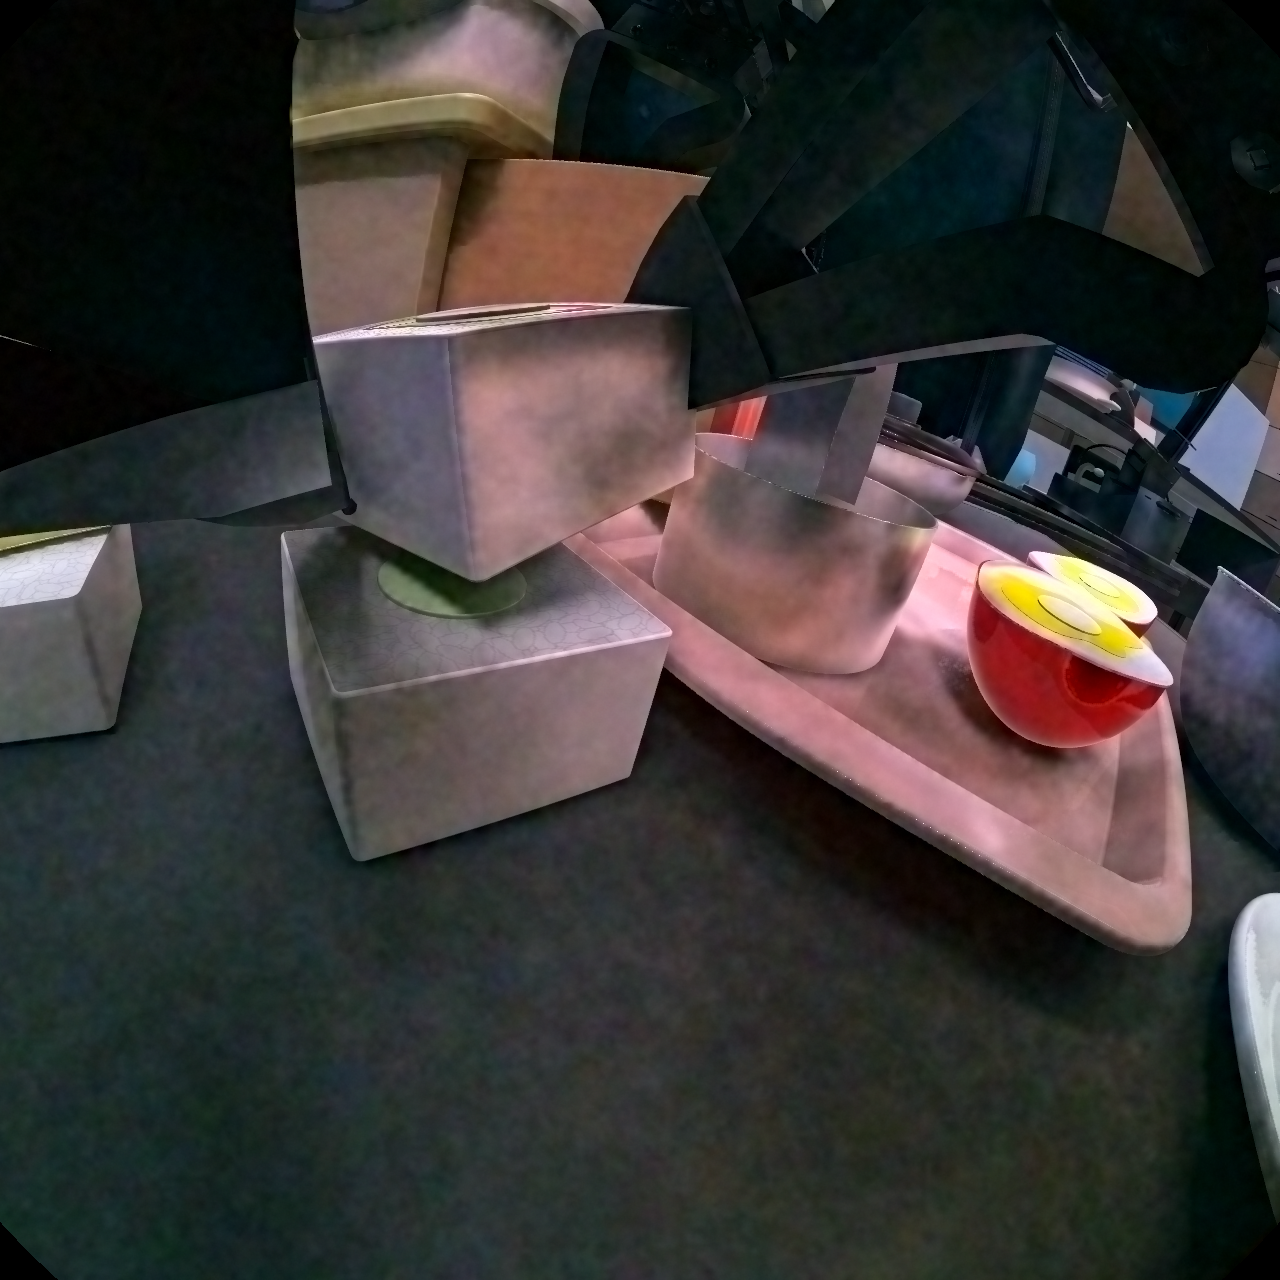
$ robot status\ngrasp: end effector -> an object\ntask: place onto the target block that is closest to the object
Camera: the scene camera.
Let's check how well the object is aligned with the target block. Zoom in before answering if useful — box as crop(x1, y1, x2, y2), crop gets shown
crop(60, 170, 810, 920)
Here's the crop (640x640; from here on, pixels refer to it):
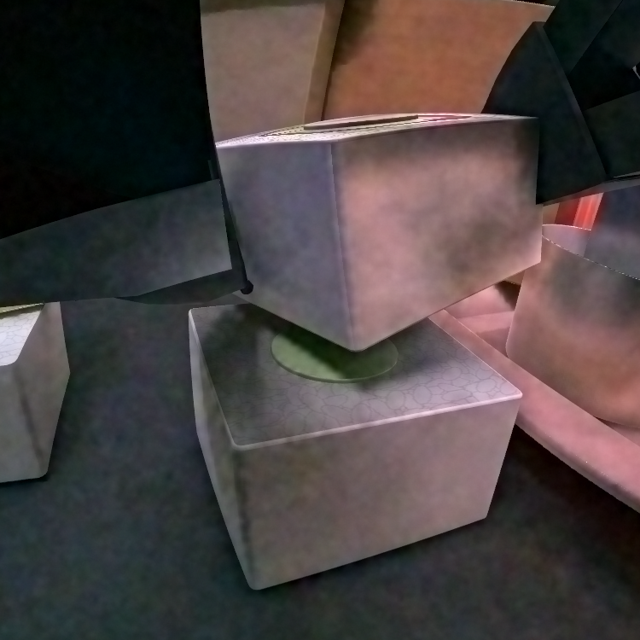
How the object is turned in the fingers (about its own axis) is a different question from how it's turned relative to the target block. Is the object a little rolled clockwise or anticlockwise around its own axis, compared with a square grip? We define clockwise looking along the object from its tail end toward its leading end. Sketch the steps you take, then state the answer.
Across its leading end, its midline runs from (271, 317) to (452, 243)
Square in the fingers, that would run from (258, 307) to (471, 249)
So it's rolled about 16° anticlockwise
So: Anticlockwise
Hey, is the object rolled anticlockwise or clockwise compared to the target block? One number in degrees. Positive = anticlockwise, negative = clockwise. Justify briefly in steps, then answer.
Across its leading end, its midline runs from (271, 317) to (452, 243)
Matched to the target block, that would run from (258, 307) to (471, 249)
So it's rolled about 15° anticlockwise
So: +15
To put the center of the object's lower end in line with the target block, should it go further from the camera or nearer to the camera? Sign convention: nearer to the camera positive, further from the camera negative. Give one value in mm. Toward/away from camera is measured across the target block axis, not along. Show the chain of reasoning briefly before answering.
Leading end at (373, 274), target block at (339, 342)
Gap along the axis ≈ 6.5 mm
Pushed straight on, it lands at (367, 312)
Its miss has a component of 32.2 px further from the camera
Scale that way ≈ 2.69 px/mm
Offset = 32.2 / 2.69 = 12.0 mm
So: +12.0
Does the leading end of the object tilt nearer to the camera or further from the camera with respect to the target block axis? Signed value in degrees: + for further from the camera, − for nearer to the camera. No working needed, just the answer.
+3
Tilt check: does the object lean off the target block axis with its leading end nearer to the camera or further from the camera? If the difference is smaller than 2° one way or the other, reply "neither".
Further
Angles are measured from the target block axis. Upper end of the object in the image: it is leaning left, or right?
left
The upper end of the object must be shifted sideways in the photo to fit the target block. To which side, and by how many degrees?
Right, 13°
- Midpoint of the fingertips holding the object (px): (354, 209)
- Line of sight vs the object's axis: 70°
